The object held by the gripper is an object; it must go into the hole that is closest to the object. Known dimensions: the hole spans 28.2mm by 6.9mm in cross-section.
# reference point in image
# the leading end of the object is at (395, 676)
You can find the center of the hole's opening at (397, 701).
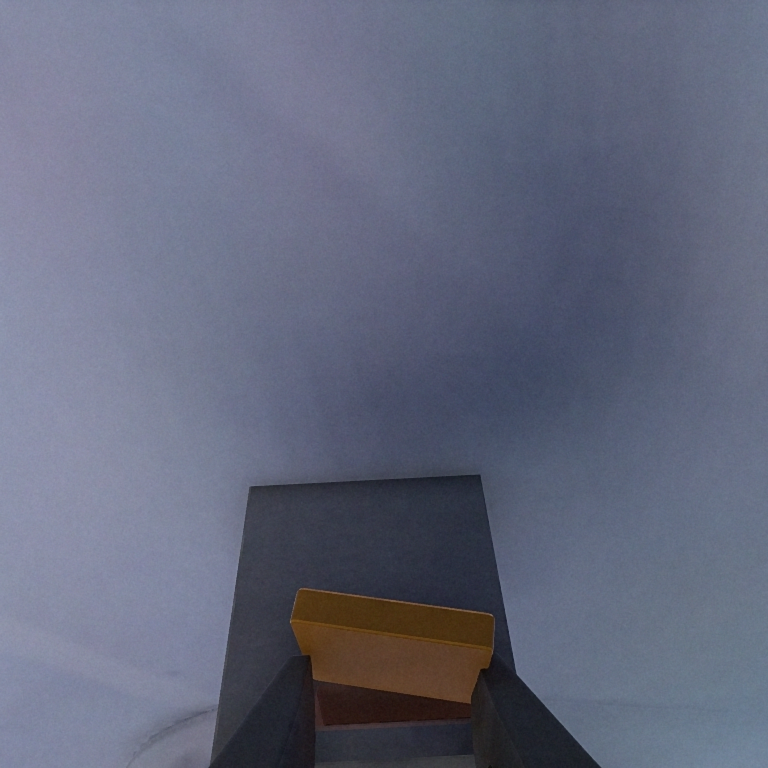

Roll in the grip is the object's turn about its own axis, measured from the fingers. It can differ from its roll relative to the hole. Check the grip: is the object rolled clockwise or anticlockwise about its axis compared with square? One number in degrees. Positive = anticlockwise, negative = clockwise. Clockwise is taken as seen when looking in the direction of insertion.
-10
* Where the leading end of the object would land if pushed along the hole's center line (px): (398, 715)
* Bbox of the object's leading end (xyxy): [311, 649, 480, 705]
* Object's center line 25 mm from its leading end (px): (392, 619)
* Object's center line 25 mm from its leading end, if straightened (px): (390, 586)
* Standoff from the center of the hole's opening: 1.36 cm
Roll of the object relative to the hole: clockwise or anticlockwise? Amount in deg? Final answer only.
Clockwise, 11°
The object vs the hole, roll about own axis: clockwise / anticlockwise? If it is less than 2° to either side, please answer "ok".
Clockwise
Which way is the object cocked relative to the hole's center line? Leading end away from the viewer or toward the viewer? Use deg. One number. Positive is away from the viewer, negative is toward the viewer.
11
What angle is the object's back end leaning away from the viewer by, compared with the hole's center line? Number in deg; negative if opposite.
-11
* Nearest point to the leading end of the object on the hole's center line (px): (395, 662)
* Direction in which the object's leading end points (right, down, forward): [0.03, 0.62, 0.79]
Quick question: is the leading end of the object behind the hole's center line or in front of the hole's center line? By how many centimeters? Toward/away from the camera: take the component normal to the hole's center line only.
In front, 0.24 cm
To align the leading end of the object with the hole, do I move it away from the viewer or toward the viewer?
Away
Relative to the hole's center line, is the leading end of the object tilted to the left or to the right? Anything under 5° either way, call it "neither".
neither
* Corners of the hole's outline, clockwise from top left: (315, 685), (476, 677), (482, 717), (314, 726)
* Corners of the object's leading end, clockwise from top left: (317, 649), (480, 673), (478, 705), (311, 680)
